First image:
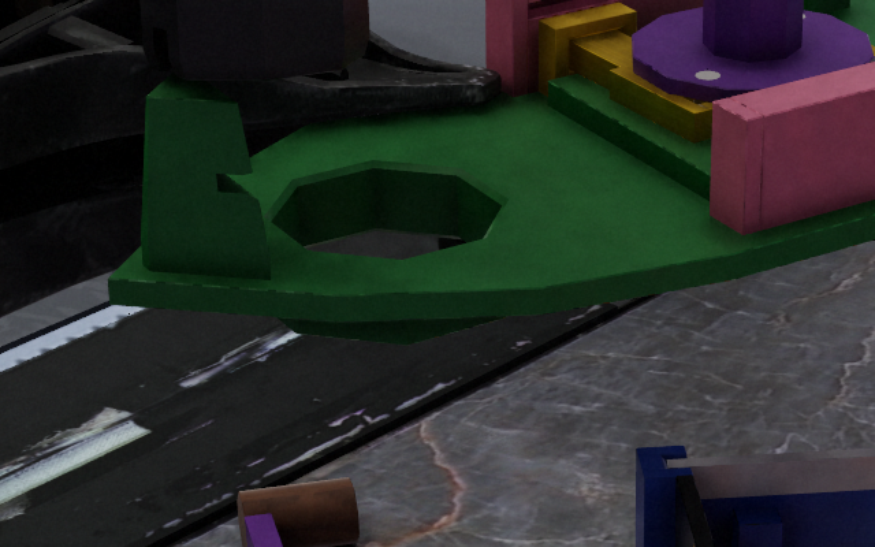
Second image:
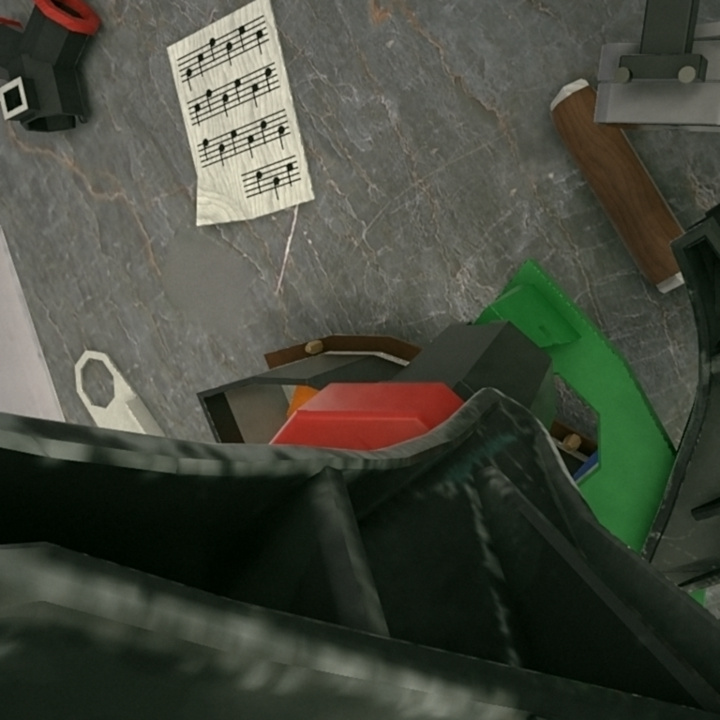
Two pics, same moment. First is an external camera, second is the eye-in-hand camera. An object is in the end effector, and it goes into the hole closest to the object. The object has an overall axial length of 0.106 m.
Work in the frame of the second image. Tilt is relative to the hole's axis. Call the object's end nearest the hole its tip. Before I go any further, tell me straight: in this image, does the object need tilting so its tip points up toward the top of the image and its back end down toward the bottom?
No
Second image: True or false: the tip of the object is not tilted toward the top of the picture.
False
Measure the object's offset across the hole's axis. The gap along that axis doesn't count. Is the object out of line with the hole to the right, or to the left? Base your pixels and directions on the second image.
left
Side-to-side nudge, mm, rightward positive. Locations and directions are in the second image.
3.0 mm
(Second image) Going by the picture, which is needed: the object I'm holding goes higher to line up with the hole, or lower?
lower
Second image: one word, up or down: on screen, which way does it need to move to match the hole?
down
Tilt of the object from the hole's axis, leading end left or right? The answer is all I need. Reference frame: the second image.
Left
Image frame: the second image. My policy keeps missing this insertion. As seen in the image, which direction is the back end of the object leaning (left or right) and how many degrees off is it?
Right, 11 degrees
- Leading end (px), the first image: (258, 62)
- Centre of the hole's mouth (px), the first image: (388, 209)
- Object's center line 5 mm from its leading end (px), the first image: (256, 37)
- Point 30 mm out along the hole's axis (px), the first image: (383, 73)
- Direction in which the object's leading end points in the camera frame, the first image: [0.04, 0.97, 0.25]
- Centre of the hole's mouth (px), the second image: (533, 436)
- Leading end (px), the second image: (488, 382)
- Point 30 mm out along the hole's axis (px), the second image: (503, 461)
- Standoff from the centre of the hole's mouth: 38.7 mm
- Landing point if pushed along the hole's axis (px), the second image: (529, 359)
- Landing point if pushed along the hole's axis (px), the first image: (268, 241)
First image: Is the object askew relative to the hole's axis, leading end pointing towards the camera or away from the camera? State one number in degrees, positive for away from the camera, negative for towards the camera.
-11
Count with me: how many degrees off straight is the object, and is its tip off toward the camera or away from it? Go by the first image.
11 degrees, toward the camera.
